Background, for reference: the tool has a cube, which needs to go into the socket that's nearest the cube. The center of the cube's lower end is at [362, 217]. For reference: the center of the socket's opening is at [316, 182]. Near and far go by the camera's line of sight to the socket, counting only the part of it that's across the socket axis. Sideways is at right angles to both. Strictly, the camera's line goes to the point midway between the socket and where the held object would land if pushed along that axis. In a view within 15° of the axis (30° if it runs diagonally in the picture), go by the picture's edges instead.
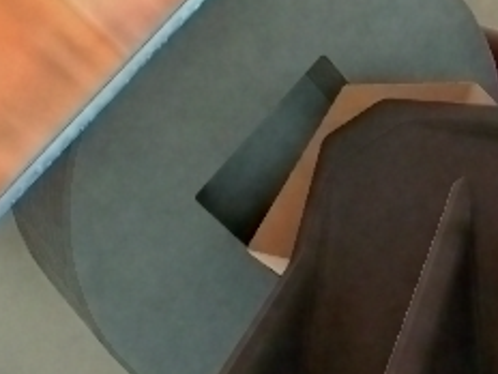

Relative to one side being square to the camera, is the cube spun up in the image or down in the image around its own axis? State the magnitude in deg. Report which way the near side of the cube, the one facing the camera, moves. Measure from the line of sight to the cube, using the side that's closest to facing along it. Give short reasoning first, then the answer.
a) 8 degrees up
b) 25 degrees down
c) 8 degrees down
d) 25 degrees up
Across its leading end, its midline runs from [315, 301] to [405, 138]
Square to the camera, that would run from [347, 312] to [376, 123]
So it's rolled about 25° up in the image
=> d
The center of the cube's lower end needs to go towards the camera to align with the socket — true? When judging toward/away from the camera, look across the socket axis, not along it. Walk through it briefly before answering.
Leading end at [362, 217], socket at [316, 182]
Gap along the axis ≈ 11.3 mm
Pushed straight in, it lands at [324, 195]
Its miss has a component of 12.8 px away from the camera
Scale that way ≈ 4.99 px/mm
Offset = 12.8 / 4.99 = 2.6 mm
=> yes
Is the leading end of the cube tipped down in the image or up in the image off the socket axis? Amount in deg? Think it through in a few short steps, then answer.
Leading end at [362, 217]
10 mm back along its center line: [402, 223]
If it were straight, that would be at [399, 238]
The difference has a component of 14.7 px up in the image
At about 6.9 px/mm, that's 14.7 / 6.9 = 2.1 mm
Its back end leans asin(2.1 / 10) = 12° that way, so its leading end points down in the image
=> down, 12 degrees
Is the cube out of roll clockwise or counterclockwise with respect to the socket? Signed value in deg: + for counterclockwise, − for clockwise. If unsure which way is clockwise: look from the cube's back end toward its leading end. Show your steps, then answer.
Across its leading end, its midline runs from [315, 301] to [405, 138]
Matched to the socket, that would run from [309, 296] to [410, 143]
So it's rolled about 5° counterclockwise
=> 5
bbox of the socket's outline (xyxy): [193, 52, 422, 305]
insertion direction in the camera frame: [-0.58, -0.23, 0.78]
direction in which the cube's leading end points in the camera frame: [-0.63, -0.01, 0.78]
